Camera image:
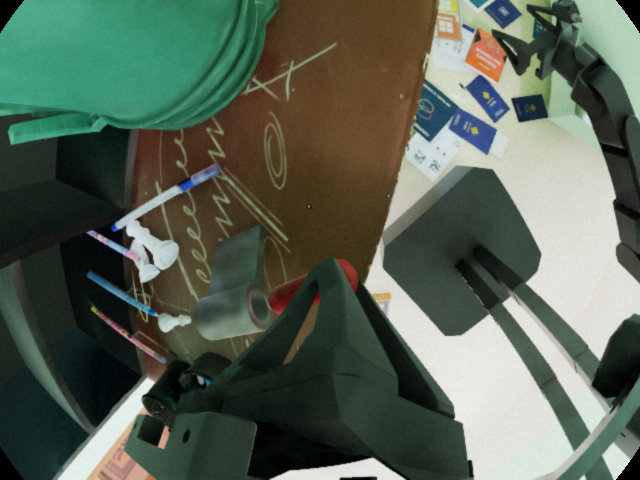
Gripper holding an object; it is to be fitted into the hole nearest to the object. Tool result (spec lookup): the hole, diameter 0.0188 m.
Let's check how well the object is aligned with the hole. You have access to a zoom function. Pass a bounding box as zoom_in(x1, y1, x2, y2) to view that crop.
zoom_in(210, 260, 310, 360)
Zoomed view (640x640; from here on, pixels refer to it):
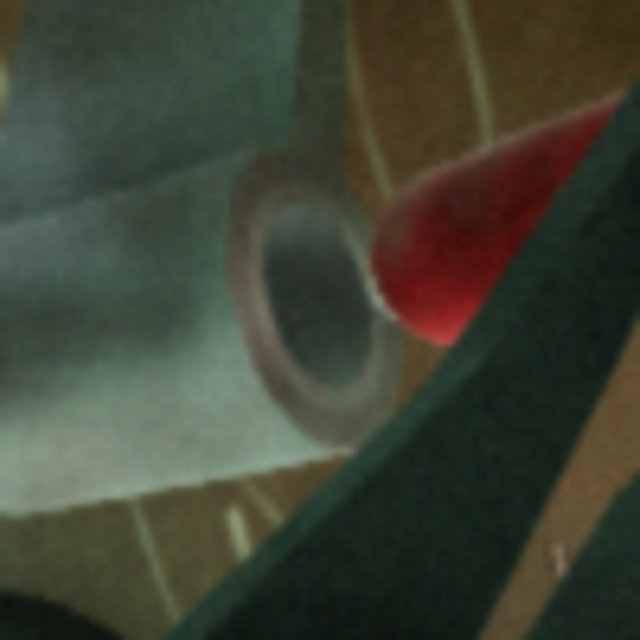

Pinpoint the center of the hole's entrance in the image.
x=319, y=296

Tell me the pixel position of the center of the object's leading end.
x=399, y=278

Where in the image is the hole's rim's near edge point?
x=269, y=309

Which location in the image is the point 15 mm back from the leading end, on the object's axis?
x=485, y=248

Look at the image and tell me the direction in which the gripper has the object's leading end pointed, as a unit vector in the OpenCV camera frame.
[-0.68, 0.37, 0.64]

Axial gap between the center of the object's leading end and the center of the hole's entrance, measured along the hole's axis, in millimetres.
4.8 mm

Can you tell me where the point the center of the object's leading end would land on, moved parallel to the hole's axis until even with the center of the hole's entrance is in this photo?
x=359, y=288

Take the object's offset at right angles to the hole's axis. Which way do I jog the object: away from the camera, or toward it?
toward

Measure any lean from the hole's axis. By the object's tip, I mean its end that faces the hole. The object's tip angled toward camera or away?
away
